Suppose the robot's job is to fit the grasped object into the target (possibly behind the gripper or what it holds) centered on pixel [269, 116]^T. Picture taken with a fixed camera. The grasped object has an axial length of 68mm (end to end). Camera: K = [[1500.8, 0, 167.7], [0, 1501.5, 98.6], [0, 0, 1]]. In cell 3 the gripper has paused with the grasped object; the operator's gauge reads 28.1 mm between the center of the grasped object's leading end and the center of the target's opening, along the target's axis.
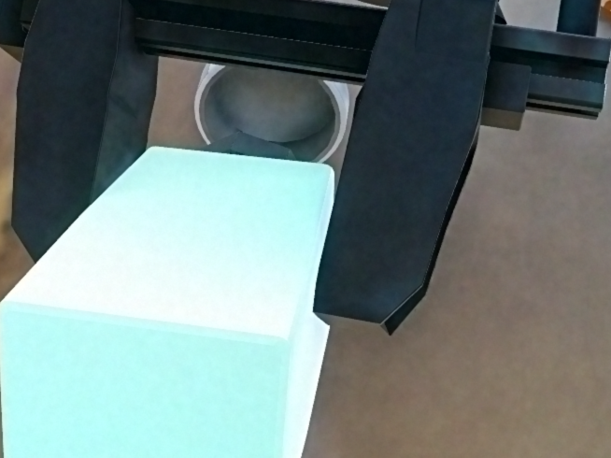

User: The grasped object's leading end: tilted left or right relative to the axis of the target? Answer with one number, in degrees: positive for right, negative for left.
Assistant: +7
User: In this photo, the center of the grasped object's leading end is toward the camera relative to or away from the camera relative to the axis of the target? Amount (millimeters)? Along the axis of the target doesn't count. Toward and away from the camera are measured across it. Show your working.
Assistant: Leading end at (247, 194), target at (269, 116)
Gap along the axis ≈ 28.1 mm
Pushed straight in, it lands at (269, 98)
Its miss has a component of 17.7 px toward the camera
Scale that way ≈ 4.59 px/mm
Offset = 17.7 / 4.59 = 3.9 mm
Final answer: 3.9 mm toward
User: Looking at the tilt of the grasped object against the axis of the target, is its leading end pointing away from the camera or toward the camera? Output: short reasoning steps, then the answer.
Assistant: Leading end at (247, 194)
50 mm back along its center line: (166, 357)
If it were straight, that would be at (197, 418)
The difference has a component of 46.6 px toward the camera
At about 5.26 px/mm, that's 46.6 / 5.26 = 8.9 mm
Its back end leans asin(8.9 / 50) = 10° that way, so its leading end points away from the camera
Final answer: Away
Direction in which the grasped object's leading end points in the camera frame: [0.26, -0.38, 0.89]
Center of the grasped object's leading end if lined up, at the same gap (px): (247, 213)
